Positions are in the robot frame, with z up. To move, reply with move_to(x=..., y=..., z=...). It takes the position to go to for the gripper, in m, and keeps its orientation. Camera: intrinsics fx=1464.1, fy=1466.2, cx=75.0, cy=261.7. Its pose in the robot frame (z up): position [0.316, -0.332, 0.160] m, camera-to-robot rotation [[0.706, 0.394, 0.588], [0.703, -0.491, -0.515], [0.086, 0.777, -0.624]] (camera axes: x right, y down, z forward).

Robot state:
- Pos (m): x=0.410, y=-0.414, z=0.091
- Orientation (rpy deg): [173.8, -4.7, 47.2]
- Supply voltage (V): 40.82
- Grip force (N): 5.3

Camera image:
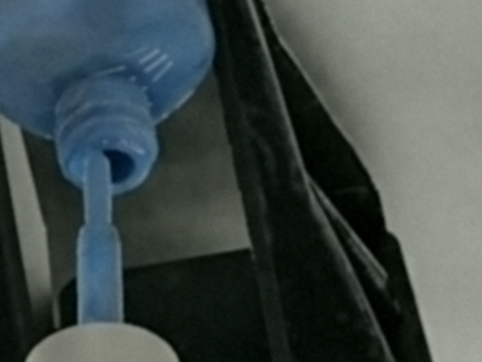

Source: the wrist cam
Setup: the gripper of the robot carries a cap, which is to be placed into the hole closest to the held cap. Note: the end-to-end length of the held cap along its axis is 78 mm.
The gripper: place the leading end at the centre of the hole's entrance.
move_to(x=0.414, y=-0.416, z=0.089)
